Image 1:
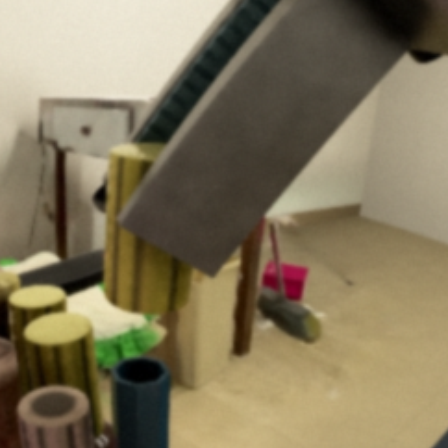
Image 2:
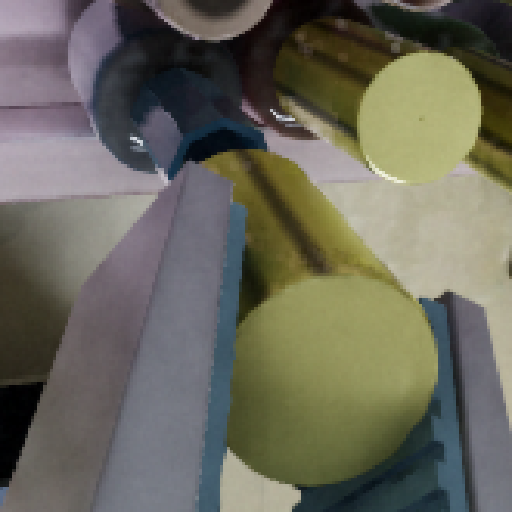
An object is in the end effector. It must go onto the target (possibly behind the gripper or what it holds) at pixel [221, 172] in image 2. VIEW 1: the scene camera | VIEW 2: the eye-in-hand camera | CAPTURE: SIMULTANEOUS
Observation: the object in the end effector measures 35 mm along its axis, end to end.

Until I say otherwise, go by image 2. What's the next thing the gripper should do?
Tilt the object's back end 3° right, pivoting on its leading end. Move the object 4 mm right and 1 mm down in the image. Then slide it straight on.
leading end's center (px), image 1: (147, 294)
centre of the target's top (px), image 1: (140, 370)
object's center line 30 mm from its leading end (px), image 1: (155, 172)
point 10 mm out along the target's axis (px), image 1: (140, 337)
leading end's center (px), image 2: (241, 230)
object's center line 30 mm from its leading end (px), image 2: (312, 354)
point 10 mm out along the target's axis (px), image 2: (240, 197)
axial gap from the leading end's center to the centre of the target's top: 23 mm
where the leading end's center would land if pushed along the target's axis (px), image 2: (197, 167)
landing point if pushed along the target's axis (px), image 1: (146, 377)
